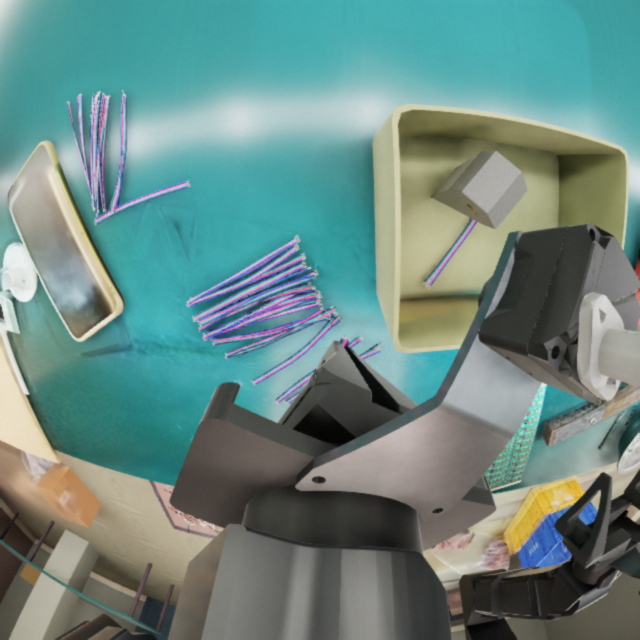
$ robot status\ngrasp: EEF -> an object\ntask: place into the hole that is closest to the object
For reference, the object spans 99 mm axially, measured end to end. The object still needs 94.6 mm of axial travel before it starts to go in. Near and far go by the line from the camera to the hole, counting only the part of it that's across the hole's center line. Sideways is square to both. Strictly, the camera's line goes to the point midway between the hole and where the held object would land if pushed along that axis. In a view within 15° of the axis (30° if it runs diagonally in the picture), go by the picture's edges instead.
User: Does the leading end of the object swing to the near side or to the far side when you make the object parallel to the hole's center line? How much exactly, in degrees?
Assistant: Near side, 7°

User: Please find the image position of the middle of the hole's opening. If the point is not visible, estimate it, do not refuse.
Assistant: [472, 209]

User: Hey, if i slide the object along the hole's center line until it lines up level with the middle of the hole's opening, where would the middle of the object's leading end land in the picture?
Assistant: [464, 204]

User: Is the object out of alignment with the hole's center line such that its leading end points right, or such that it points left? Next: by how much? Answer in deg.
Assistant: Left, 10°

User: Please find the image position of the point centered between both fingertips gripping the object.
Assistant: [336, 352]

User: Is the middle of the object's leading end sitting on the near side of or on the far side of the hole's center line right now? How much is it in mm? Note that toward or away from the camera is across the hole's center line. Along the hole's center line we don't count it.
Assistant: Can't tell exactly from this view: probably between 1 mm to the near side and 9 mm to the far side. A closer look or another angle would help.

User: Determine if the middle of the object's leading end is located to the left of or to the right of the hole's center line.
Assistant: Left

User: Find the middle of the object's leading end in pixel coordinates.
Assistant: [347, 336]

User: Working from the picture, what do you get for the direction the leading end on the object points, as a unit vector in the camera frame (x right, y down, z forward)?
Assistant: [0.50, -0.84, -0.21]
